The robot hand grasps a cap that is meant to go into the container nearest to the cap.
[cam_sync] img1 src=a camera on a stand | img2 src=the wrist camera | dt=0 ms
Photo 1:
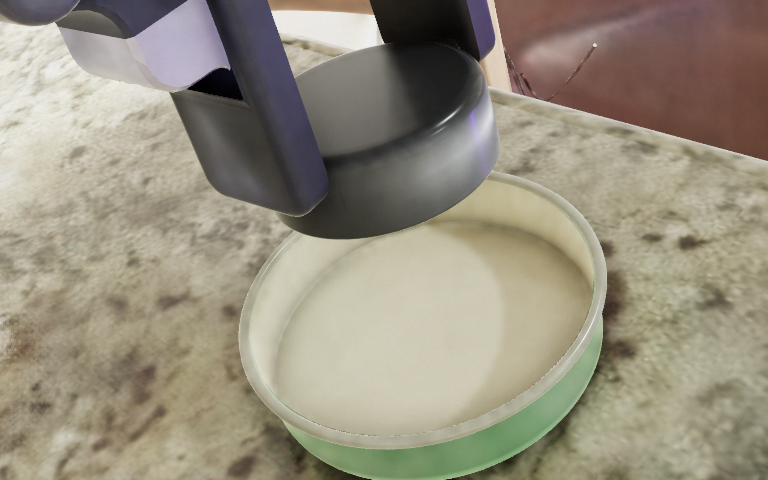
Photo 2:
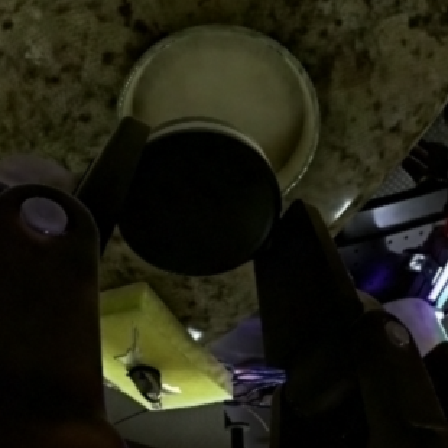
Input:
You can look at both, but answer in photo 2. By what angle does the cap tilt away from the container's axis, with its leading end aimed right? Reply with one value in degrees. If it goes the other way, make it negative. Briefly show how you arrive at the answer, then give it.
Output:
Leading end at (196, 188)
10 mm back along its center line: (197, 207)
If it were straight, that would be at (193, 208)
The difference has a component of 4.1 px right
At about 4.17 px/mm, that's 4.1 / 4.17 = 1.0 mm
Its tail end leans asin(1.0 / 10) = 6° that way, so its leading end points left
Answer: -6

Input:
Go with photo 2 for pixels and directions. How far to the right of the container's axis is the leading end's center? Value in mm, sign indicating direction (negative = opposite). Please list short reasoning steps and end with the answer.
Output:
Leading end at (196, 188), container at (217, 131)
Gap along the axis ≈ 34.3 mm
Pushed straight in, it lands at (202, 140)
Its miss has a component of 13.8 px left
Scale that way ≈ 2.83 px/mm
Offset = 13.8 / 2.83 = 4.9 mm
Answer: -4.9

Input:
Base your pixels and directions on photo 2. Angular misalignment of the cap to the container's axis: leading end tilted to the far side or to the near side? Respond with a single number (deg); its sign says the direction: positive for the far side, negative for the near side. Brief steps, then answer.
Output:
Leading end at (196, 188)
10 mm back along its center line: (197, 207)
If it were straight, that would be at (193, 208)
The difference has a component of 1.3 px to the near side
At about 3.46 px/mm, that's 1.3 / 3.46 = 0.4 mm
Its tail end leans asin(0.4 / 10) = 2° that way, so its leading end points to the far side
Answer: 2

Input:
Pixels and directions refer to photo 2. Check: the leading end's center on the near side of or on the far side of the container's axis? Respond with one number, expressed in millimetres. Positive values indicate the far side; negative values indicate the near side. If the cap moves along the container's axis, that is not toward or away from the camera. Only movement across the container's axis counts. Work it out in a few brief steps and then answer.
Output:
Photo 2: leading end at (196, 188), container at (217, 131)
Photo 1: leading end at (384, 168), container at (414, 287)
Let g be the gap along the axis, d the offset away from photo 2's camera, and s the offset to the right in photo 2
s ≈ -4.9 mm
In photo 2 it looks 15.2 mm out along the axis: 0.35 g + 0.94 d + 0.05 s = 15.2
In photo 1 it looks 20.7 mm out along the axis: 0.73 g - 0.29 d + 0.62 s = 20.7
Solving: g = 34.0 mm, d = 3.8 mm
Answer: 3.8
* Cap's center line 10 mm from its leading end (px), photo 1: (368, 118)
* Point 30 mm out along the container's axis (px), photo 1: (376, 170)
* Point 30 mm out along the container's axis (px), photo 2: (216, 169)
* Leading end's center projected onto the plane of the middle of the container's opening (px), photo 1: (428, 305)
